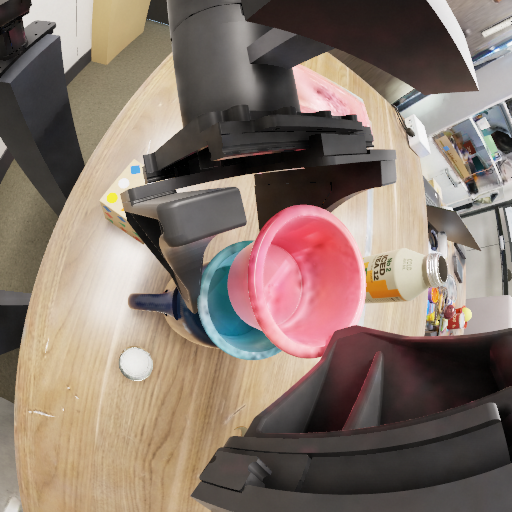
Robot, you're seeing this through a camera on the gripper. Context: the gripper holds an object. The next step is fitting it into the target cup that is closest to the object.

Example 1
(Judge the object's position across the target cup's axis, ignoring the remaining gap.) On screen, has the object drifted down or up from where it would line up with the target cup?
Up

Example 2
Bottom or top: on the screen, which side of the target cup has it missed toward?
top

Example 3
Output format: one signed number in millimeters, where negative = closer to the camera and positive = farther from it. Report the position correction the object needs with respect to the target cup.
-3.2

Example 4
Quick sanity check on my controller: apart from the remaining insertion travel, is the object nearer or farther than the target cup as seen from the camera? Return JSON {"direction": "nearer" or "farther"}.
{"direction": "farther"}

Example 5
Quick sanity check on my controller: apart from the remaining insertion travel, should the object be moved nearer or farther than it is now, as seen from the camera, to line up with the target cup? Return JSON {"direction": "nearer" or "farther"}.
{"direction": "nearer"}

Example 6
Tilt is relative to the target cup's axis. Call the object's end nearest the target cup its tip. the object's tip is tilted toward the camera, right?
yes

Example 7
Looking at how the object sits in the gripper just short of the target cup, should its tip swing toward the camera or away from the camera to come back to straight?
Its tip should swing 2° away from the camera.

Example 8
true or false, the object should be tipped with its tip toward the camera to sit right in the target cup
false
